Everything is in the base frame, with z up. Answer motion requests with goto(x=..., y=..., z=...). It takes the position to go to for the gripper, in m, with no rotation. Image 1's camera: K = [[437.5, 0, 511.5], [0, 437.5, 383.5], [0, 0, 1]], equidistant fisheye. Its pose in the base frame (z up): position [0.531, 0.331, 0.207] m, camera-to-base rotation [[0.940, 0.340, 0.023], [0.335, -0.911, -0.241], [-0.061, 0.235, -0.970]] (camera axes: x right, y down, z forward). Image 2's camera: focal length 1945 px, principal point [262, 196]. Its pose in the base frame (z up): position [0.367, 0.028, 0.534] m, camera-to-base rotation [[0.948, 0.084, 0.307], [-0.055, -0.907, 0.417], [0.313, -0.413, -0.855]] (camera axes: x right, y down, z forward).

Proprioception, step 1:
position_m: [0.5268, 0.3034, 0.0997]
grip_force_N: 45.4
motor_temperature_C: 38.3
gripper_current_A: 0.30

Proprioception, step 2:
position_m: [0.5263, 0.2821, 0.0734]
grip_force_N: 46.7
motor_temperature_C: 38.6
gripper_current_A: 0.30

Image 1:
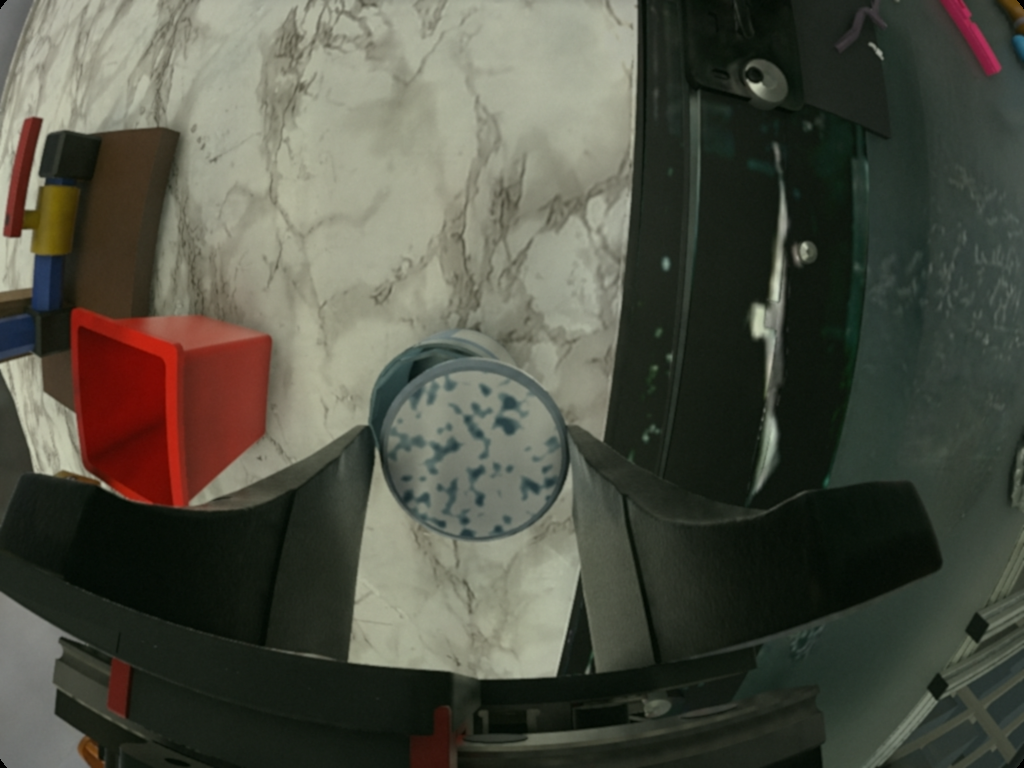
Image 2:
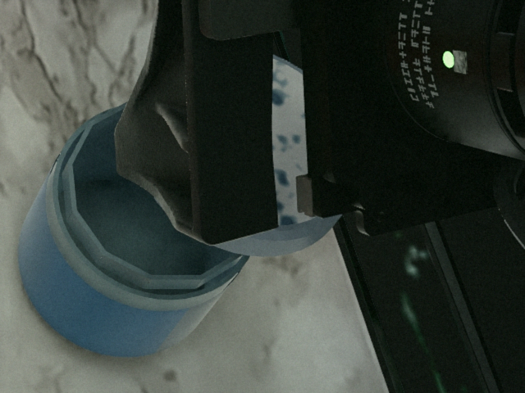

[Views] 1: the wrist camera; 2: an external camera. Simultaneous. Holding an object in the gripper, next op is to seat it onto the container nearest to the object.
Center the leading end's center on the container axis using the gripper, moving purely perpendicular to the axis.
goto(x=0.5087, y=0.2786, z=0.0734)
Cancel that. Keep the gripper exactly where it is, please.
goto(x=0.5263, y=0.2821, z=0.0734)
